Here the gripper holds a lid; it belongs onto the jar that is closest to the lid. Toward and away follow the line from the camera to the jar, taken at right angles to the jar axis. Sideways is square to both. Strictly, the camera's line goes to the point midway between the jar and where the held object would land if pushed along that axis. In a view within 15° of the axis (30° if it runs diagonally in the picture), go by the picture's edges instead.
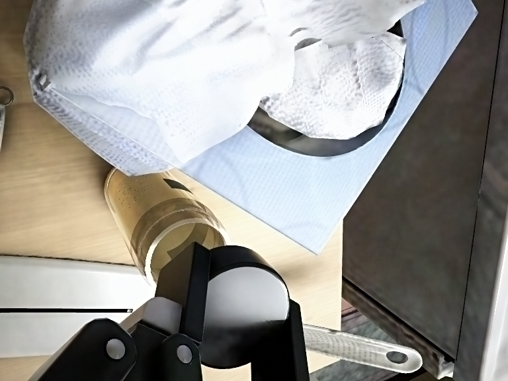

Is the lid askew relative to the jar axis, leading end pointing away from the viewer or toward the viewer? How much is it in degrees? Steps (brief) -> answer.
Leading end at [223, 296]
10 mm back along its center line: [232, 309]
If it were straight, that would be at [234, 310]
The difference has a component of 1.7 px toward the viewer
At about 2.15 px/mm, that's 1.7 / 2.15 = 0.8 mm
Its tail end leans asin(0.8 / 10) = 5° that way, so its leading end points away from the viewer
Answer: Away, 5 degrees

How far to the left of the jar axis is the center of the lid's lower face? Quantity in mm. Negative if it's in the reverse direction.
-2.1

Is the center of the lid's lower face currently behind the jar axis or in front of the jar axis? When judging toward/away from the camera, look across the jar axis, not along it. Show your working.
Leading end at [223, 296], jar at [190, 260]
Gap along the axis ≈ 17.3 mm
Pushed straight on, it lands at [208, 275]
Its miss has a component of 22.3 px away from the viewer
Scale that way ≈ 2.04 px/mm
Offset = 22.3 / 2.04 = 10.9 mm
Answer: Behind

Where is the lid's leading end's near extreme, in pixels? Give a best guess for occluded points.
[195, 256]

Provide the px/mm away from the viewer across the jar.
2.1

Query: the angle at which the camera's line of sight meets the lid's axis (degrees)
34 degrees

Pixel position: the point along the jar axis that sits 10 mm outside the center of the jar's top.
[198, 271]

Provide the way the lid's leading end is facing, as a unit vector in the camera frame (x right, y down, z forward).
[-0.39, -0.24, 0.89]

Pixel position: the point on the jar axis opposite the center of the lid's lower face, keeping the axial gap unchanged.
[205, 280]
